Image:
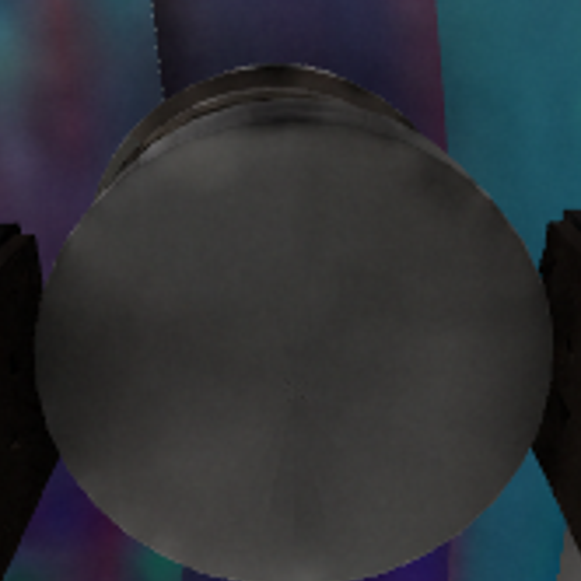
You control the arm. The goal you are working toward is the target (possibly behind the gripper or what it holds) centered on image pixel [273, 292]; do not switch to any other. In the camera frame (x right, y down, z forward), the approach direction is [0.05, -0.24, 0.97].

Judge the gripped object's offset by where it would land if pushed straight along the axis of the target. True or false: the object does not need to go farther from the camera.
True
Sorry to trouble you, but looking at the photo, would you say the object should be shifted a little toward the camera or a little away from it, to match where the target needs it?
toward
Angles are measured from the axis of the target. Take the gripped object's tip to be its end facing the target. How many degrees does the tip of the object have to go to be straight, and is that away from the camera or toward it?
4°, away from the camera
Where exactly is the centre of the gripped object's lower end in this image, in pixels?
(293, 325)
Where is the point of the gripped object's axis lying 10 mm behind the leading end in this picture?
(293, 366)
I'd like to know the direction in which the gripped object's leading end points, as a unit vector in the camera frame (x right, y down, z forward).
[0.05, -0.31, 0.95]
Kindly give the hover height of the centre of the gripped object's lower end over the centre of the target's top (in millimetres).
4.9
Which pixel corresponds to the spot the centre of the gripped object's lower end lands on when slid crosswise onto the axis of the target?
(273, 305)
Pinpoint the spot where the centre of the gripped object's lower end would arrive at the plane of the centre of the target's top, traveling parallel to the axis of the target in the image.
(293, 311)
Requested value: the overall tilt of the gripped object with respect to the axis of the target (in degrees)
4
